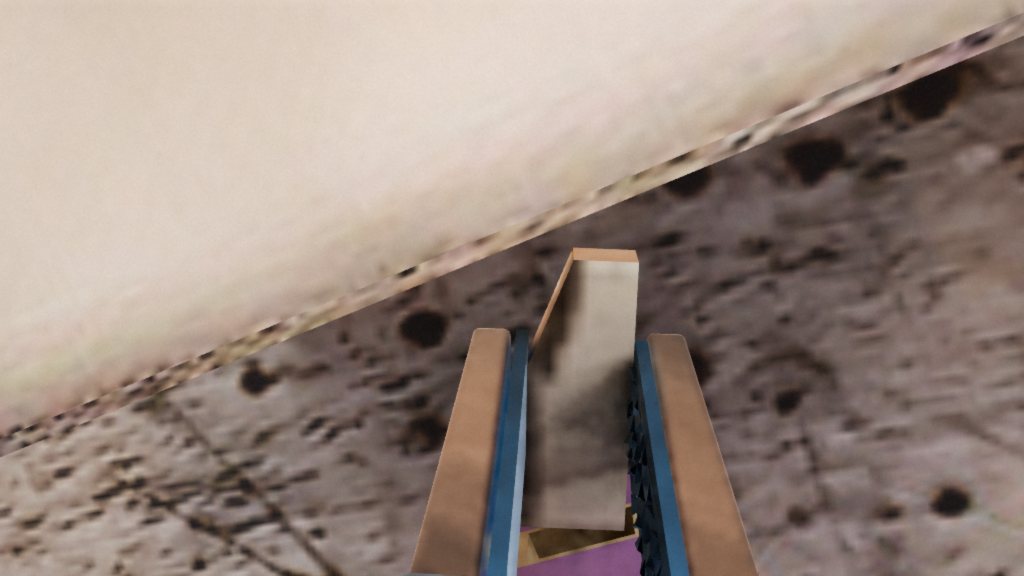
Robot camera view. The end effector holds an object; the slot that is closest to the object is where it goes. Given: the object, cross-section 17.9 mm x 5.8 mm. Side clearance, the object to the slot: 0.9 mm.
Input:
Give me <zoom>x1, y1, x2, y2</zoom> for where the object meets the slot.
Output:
<zoom>320, 136, 760, 576</zoom>
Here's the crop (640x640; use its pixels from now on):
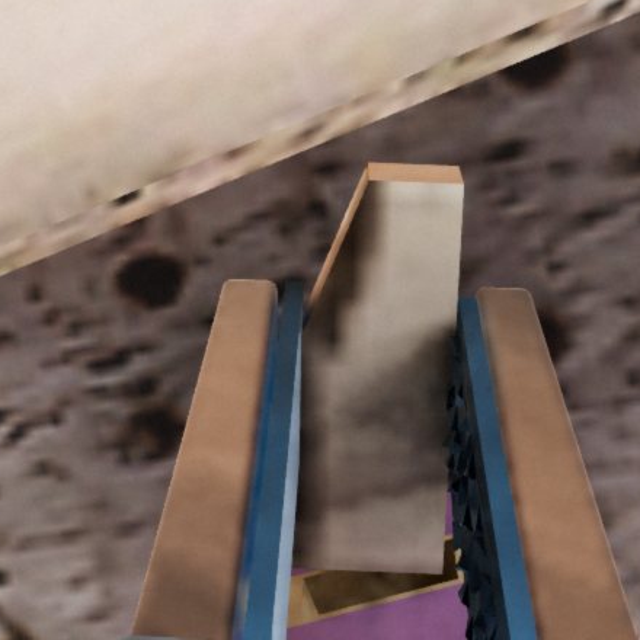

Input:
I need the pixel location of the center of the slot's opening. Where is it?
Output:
(377,578)

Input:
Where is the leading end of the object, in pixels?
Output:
(366,556)

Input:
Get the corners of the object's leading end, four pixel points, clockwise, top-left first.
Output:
(293,538), (438,543), (442,574), (291,568)

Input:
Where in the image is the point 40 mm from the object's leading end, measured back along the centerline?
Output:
(378,253)

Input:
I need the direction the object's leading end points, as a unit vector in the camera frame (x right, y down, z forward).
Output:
[0.00, 0.93, 0.37]

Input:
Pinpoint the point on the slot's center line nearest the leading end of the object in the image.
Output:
(368,555)

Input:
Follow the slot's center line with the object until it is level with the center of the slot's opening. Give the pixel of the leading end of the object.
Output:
(375,578)

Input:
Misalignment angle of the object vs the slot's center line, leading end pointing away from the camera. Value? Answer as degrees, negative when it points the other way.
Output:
5

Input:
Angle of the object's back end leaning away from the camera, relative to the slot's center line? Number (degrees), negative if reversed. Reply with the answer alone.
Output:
-5

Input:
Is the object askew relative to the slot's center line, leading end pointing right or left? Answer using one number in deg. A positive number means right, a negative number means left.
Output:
-20

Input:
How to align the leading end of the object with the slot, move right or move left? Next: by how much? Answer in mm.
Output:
right, 0.3 mm

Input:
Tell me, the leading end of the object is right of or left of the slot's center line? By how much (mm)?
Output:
left, 0.3 mm
